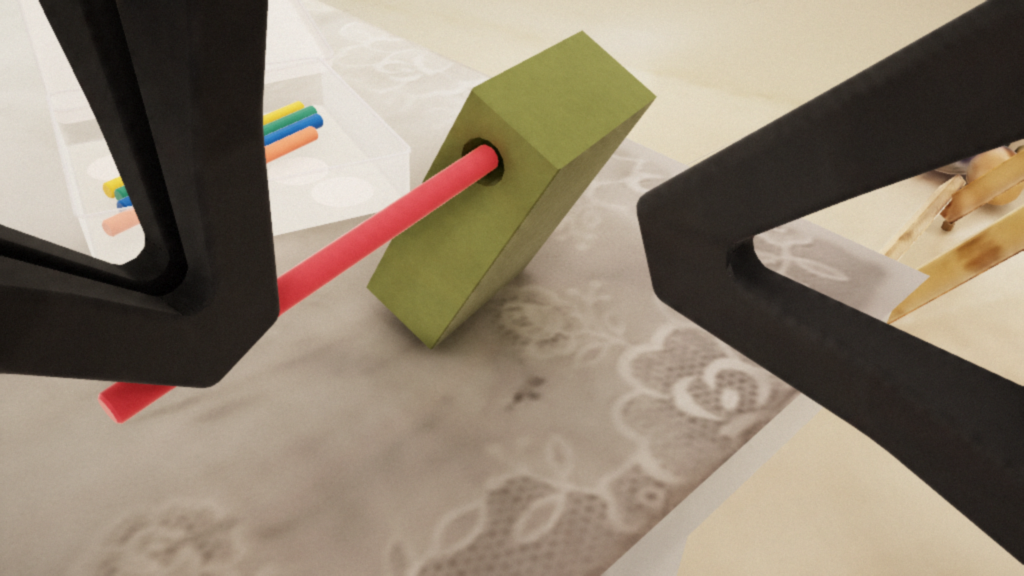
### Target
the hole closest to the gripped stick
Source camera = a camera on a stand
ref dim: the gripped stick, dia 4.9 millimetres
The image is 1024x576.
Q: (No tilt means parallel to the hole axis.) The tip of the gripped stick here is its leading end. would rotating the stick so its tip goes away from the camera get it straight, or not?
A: yes
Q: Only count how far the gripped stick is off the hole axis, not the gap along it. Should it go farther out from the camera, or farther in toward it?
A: Farther out from the camera, 2.9 mm.
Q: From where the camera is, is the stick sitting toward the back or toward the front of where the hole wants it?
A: front
